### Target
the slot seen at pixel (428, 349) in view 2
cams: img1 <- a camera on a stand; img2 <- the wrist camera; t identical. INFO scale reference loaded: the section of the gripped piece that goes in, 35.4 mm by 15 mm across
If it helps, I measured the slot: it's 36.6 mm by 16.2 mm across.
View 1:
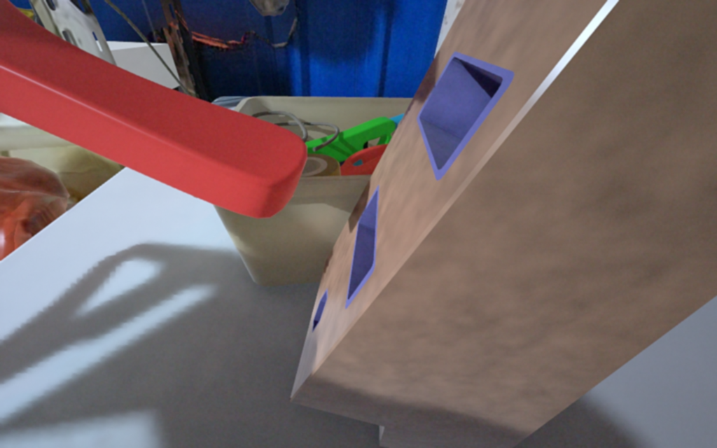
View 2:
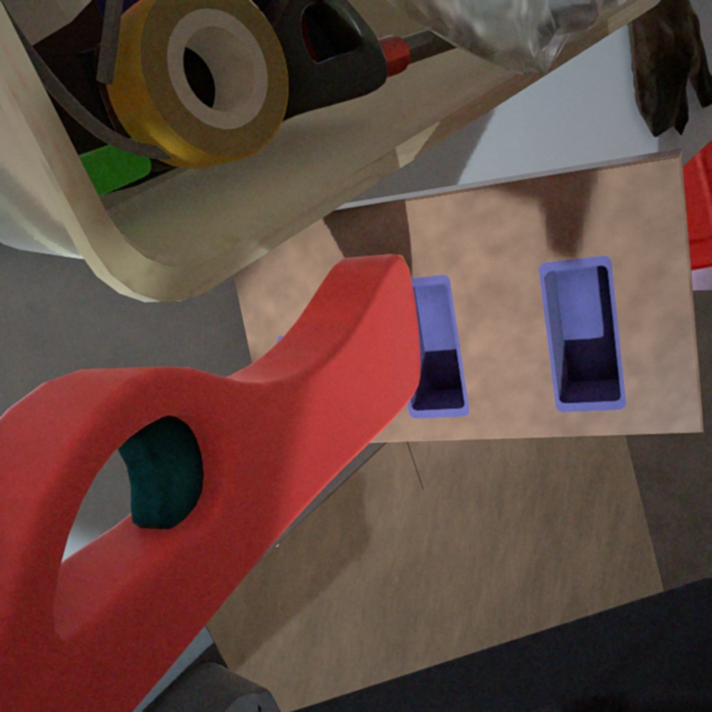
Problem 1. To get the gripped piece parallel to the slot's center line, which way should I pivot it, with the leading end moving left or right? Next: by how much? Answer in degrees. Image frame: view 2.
Right, 2°

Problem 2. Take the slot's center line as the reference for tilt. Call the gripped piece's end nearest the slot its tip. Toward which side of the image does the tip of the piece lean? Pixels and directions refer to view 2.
Left

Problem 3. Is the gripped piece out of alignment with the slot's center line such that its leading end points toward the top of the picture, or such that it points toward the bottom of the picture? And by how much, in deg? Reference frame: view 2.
0°

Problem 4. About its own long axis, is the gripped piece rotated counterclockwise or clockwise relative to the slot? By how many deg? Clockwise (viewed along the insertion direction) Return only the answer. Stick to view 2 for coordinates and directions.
Clockwise, 3°

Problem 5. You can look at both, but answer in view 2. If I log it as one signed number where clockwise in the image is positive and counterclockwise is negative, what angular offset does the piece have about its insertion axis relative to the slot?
3°

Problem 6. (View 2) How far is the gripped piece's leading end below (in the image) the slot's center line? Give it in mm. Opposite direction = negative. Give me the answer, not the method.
-15

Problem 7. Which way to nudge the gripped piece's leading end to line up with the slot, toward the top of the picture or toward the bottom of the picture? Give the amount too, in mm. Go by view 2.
Down, 15 mm
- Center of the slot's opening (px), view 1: x=364, y=238
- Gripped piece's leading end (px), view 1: x=298, y=181
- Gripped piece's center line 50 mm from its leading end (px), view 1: x=138, y=111
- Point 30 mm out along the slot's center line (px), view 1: x=270, y=200
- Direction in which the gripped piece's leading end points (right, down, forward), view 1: [0.90, 0.39, 0.21]
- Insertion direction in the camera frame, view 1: [0.91, 0.37, 0.18]
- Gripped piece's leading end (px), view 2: x=390, y=318
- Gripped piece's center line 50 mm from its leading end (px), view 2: x=313, y=378
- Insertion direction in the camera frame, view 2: [0.37, -0.27, 0.89]
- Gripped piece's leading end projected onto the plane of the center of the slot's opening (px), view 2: x=420, y=297
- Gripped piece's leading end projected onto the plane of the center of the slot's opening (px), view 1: x=367, y=211

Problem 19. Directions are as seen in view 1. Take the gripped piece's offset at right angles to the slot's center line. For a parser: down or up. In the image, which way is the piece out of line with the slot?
up
